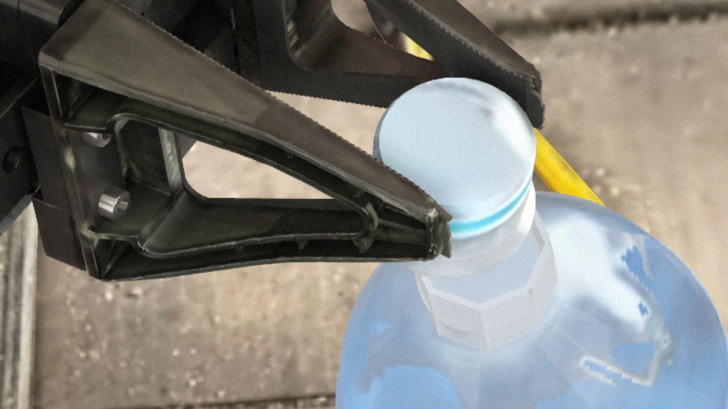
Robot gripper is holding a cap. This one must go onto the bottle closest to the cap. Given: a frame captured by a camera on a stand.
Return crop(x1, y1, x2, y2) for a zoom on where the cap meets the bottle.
crop(330, 70, 640, 380)
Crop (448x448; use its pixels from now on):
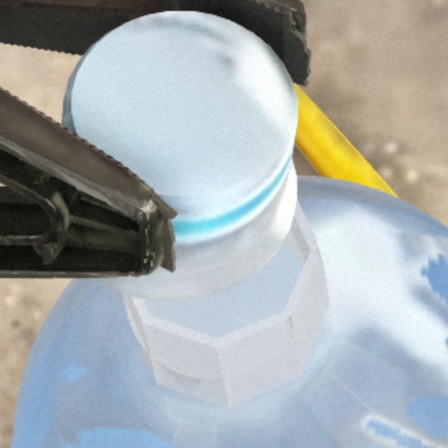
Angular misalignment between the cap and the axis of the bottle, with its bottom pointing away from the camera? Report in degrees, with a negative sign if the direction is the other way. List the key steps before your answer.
Bottom at (170, 192)
20 mm back along its center line: (181, 117)
If it were straight, that would be at (156, 122)
The difference has a component of 1.2 px away from the camera
At about 6.74 px/mm, that's 1.2 / 6.74 = 0.2 mm
Its top leans asin(0.2 / 20) = 1° that way, so its bottom points towards the camera
=> -1
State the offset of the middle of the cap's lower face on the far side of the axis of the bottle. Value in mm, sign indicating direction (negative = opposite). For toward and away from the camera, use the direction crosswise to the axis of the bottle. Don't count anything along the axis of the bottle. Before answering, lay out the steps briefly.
Bottom at (170, 192), bottle at (215, 254)
Gap along the axis ≈ 12.7 mm
Pushed straight on, it lands at (178, 235)
Its miss has a component of 26.4 px away from the camera
Scale that way ≈ 6.48 px/mm
Offset = 26.4 / 6.48 = 4.1 mm
=> 4.1
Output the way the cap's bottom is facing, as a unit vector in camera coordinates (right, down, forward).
[-0.04, 0.49, 0.87]
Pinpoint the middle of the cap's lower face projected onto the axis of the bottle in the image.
(208, 213)
